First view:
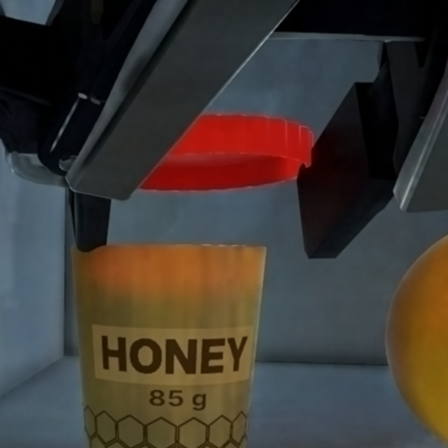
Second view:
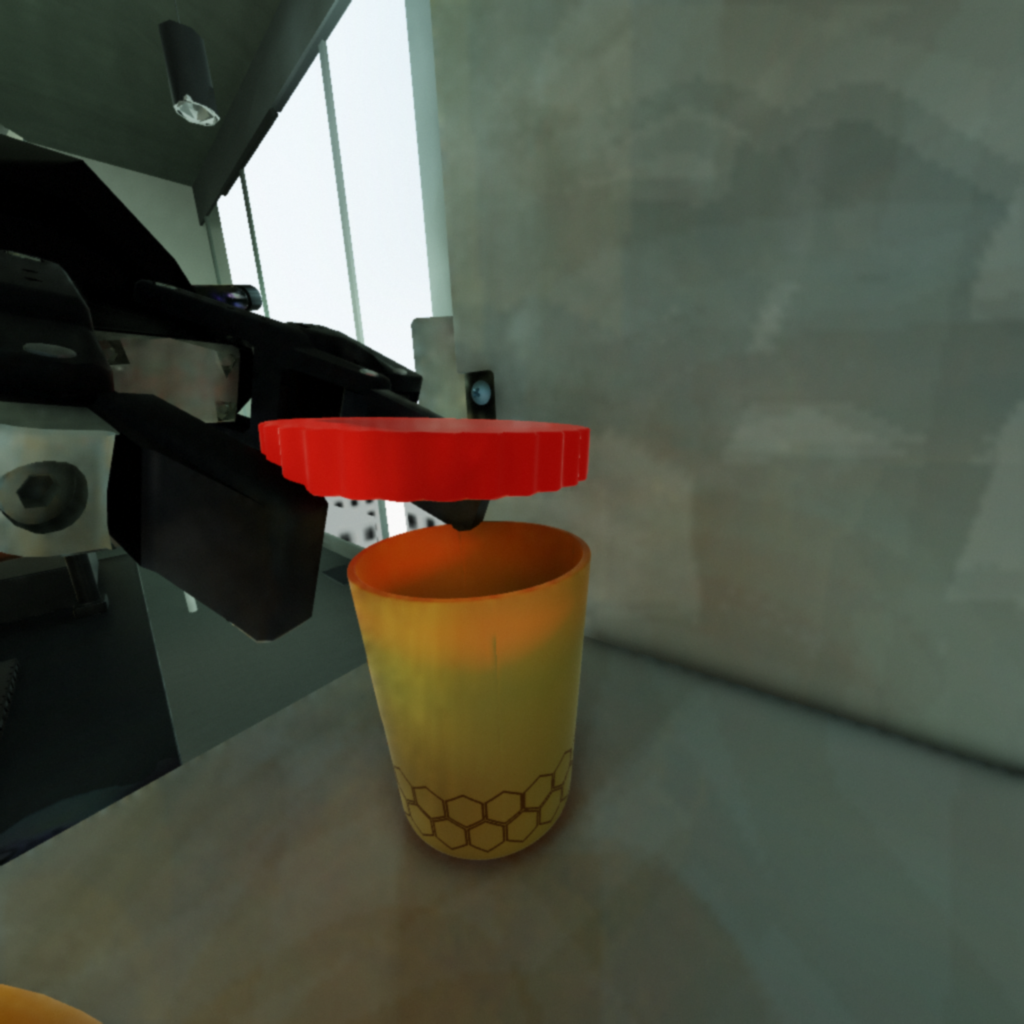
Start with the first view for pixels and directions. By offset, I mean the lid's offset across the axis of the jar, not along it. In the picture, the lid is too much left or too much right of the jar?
Too much right
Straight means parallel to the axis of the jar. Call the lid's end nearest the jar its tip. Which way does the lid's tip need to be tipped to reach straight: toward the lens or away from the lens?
Away from the lens, by 4°.
